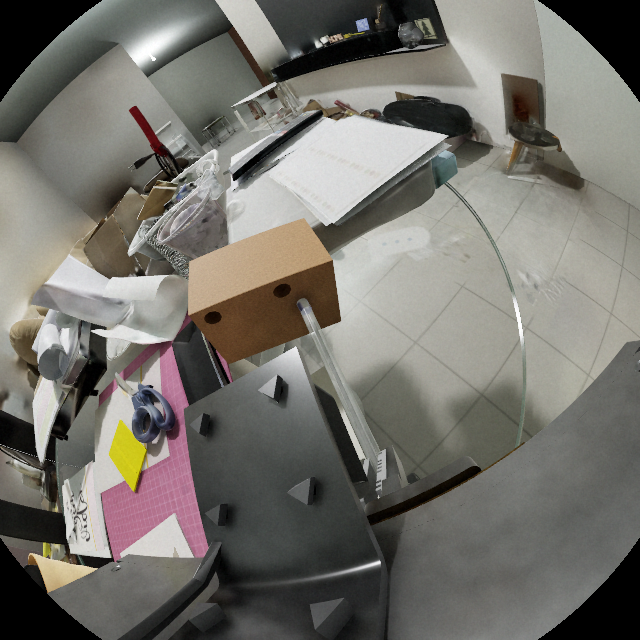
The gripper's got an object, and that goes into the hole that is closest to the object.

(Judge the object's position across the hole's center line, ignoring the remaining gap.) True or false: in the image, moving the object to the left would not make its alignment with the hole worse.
True

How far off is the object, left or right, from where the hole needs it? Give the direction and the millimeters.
9 mm right

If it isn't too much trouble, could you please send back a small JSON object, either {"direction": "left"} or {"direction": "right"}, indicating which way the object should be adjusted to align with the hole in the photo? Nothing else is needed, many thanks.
{"direction": "left"}

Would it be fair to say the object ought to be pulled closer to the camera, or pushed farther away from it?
pulled

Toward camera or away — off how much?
14 mm away from the camera.

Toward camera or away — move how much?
14 mm toward the camera.
